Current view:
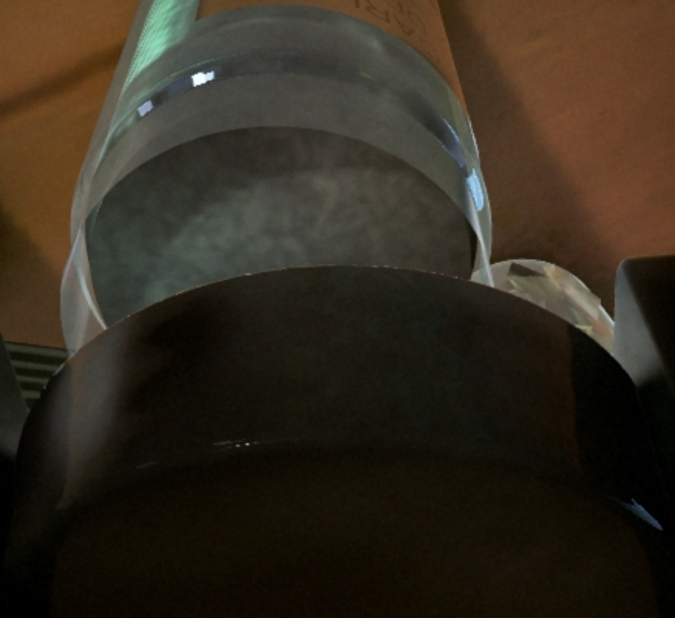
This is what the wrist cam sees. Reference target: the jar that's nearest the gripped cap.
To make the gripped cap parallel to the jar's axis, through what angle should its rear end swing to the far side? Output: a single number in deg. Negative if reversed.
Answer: -10.8
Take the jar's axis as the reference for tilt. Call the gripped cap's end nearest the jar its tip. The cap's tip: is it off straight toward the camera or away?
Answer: Toward, by 10.8°.
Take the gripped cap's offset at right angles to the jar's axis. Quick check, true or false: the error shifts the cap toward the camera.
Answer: True
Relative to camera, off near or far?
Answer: Near
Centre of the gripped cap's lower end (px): (338, 492)
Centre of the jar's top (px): (281, 275)
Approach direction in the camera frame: [-0.02, -0.56, 0.83]
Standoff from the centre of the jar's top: 33.4 mm
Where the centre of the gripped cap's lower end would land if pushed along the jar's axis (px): (330, 250)
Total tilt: 10.8 degrees
